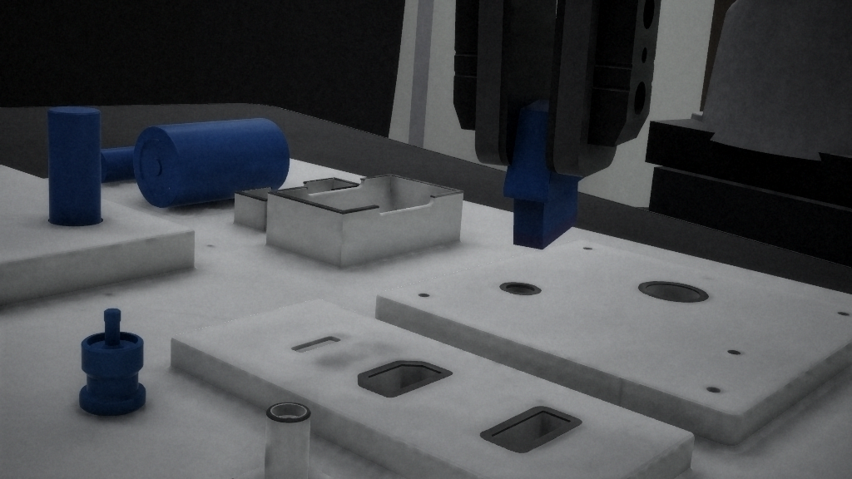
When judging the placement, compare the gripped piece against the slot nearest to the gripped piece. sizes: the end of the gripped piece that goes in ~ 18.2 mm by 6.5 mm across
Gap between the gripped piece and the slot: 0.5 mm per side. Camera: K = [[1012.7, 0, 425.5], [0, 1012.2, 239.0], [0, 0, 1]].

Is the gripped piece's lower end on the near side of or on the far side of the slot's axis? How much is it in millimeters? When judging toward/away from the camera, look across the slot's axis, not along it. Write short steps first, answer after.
Leading end at [545, 233], slot at [531, 428]
Gap along the axis ≈ 40.3 mm
Pushed straight in, it lands at [527, 415]
Its miss has a component of 12.1 px to the far side
Scale that way ≈ 1.94 px/mm
Offset = 12.1 / 1.94 = 6.2 mm
=> 6.2 mm to the far side

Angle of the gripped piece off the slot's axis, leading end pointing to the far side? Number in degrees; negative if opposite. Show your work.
Leading end at [545, 233]
10 mm back along its center line: [547, 186]
If it were straight, that would be at [550, 185]
The difference has a component of 1.0 px to the near side
At about 0.93 px/mm, that's 1.0 / 0.93 = 1.1 mm
Its top leans asin(1.1 / 10) = 6° that way, so its leading end points to the far side
=> 6

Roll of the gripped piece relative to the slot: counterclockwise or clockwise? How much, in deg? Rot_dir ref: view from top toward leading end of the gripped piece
11° counterclockwise

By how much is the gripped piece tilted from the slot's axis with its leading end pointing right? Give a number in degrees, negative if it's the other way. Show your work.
Leading end at [545, 233]
10 mm back along its center line: [547, 186]
If it were straight, that would be at [550, 185]
The difference has a component of 3.5 px left
At about 4.99 px/mm, that's 3.5 / 4.99 = 0.7 mm
Its top leans asin(0.7 / 10) = 4° that way, so its leading end points right
=> 4

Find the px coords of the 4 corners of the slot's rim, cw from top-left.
[489, 435], [543, 409], [572, 421], [519, 448]

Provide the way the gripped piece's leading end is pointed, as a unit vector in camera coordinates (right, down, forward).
[0.02, 0.94, 0.34]

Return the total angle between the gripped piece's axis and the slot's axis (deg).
8
